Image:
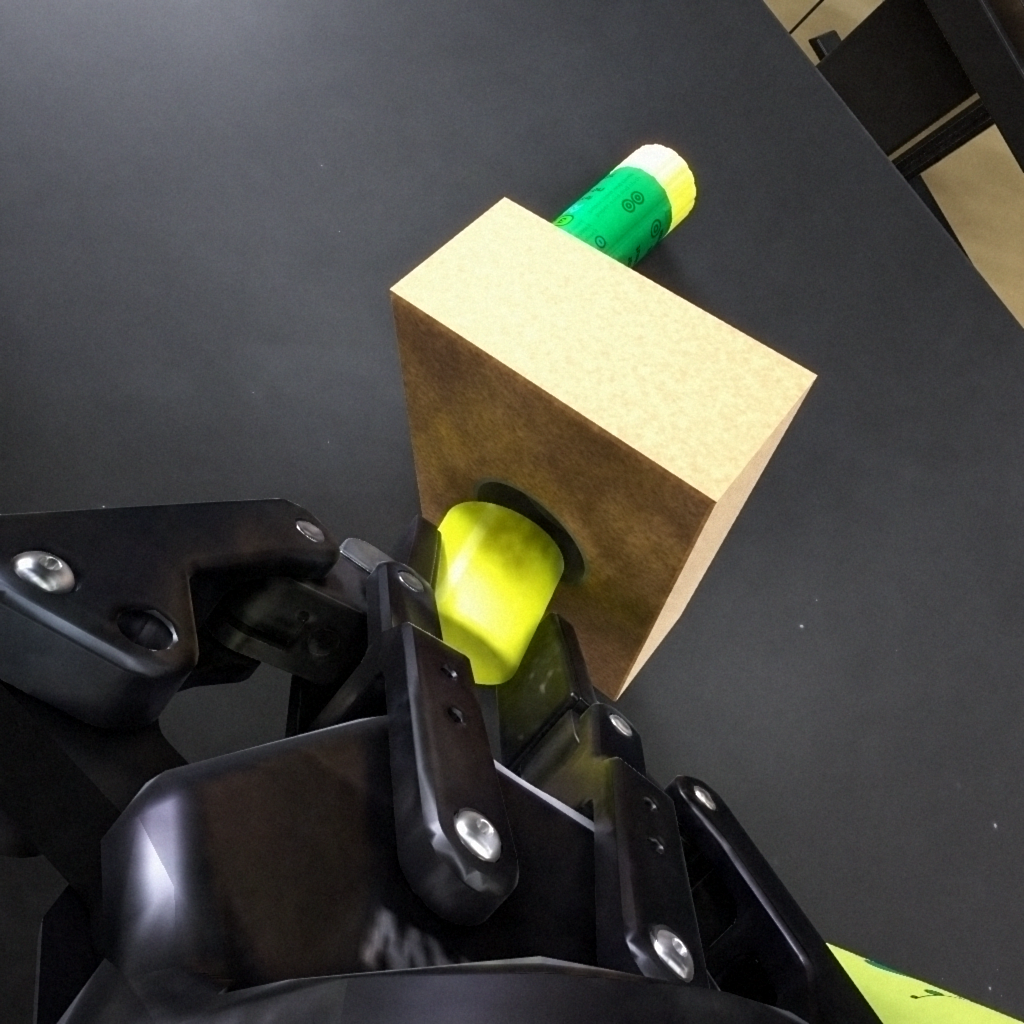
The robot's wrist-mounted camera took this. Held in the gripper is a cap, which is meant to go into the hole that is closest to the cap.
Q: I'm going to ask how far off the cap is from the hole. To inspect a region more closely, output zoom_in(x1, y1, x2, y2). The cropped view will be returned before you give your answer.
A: zoom_in(330, 440, 600, 710)
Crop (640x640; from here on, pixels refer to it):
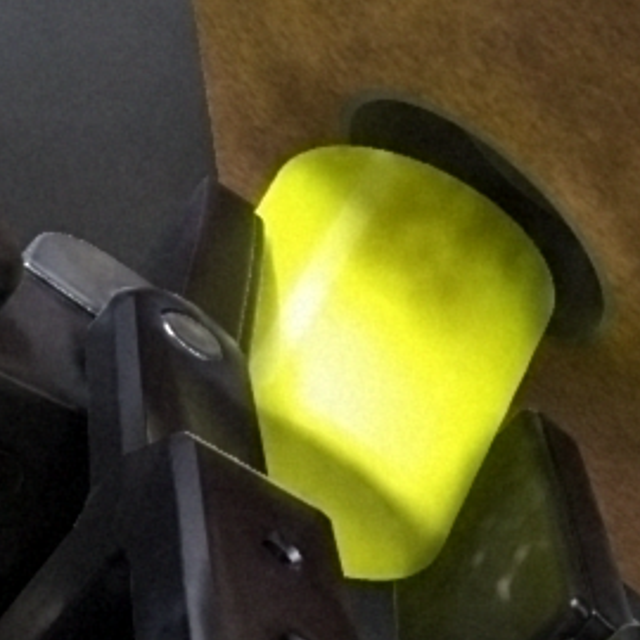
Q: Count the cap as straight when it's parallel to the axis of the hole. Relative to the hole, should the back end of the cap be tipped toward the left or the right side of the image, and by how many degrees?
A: Toward the left side, 13 degrees
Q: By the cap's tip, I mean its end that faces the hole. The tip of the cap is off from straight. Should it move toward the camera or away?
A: toward
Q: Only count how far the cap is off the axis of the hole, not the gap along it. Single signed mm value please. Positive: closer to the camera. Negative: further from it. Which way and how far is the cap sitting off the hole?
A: -5
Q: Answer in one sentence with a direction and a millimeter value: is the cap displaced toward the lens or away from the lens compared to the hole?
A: It is displaced 5 mm away from the lens.
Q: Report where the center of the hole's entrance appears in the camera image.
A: x=472, y=222
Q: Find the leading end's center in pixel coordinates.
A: x=412, y=249
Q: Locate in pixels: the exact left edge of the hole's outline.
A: x=353, y=112
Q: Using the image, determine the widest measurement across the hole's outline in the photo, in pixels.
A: 323
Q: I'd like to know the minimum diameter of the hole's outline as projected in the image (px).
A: 128
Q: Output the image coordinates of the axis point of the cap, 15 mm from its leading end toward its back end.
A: x=349, y=368
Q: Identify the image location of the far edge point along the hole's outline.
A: x=431, y=265
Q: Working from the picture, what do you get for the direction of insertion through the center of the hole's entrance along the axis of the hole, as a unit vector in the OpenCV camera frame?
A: [0.63, -0.67, 0.40]
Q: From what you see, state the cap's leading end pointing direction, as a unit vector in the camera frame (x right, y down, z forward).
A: [0.40, -0.74, 0.55]
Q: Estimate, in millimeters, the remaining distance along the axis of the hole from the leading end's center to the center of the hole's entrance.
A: 4 mm
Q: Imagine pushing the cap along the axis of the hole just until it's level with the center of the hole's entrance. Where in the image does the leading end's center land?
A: x=439, y=219
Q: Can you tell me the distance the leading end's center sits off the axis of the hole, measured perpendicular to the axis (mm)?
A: 6
